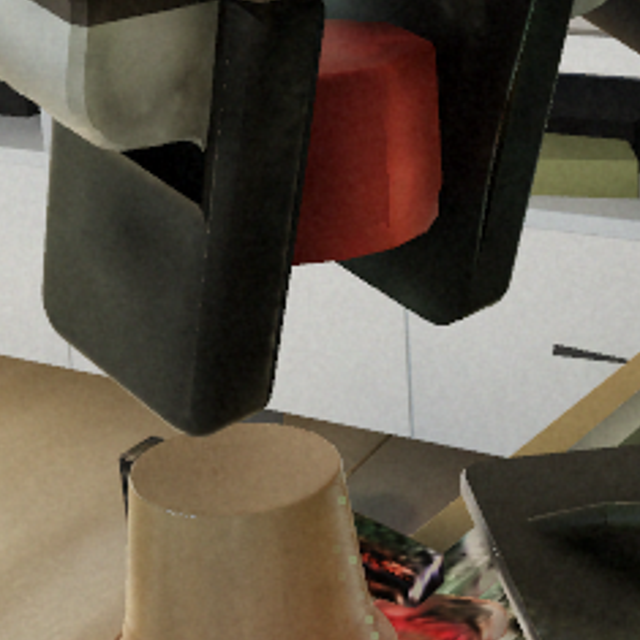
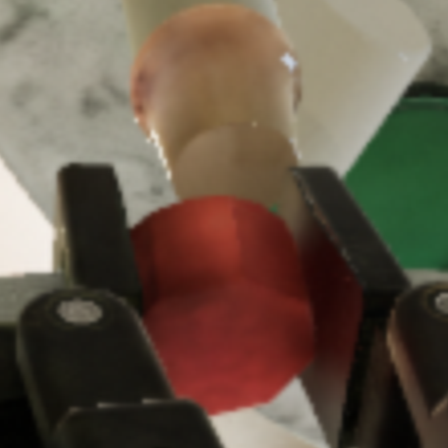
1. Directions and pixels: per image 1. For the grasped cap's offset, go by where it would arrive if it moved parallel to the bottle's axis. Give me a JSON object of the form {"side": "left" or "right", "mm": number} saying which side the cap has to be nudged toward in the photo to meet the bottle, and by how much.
{"side": "left", "mm": 6}

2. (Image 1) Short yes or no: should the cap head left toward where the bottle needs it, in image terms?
Yes

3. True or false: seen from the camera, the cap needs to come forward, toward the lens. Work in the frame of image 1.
True
